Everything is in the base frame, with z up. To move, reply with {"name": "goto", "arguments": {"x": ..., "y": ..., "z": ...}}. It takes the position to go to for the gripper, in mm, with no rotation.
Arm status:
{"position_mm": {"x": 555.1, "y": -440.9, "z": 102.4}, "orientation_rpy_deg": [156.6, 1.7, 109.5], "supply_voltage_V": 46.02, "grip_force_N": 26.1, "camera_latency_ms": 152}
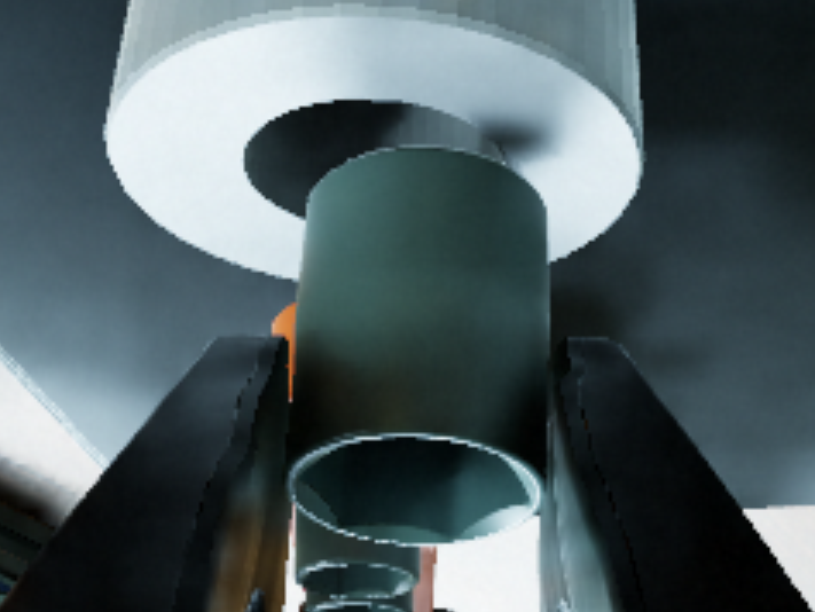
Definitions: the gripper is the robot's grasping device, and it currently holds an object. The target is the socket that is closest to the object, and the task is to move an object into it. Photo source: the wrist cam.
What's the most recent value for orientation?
[156.6, 1.7, 109.5]

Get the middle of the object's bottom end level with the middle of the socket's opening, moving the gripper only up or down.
{"name": "goto", "arguments": {"x": 555.1, "y": -440.9, "z": 98.2}}
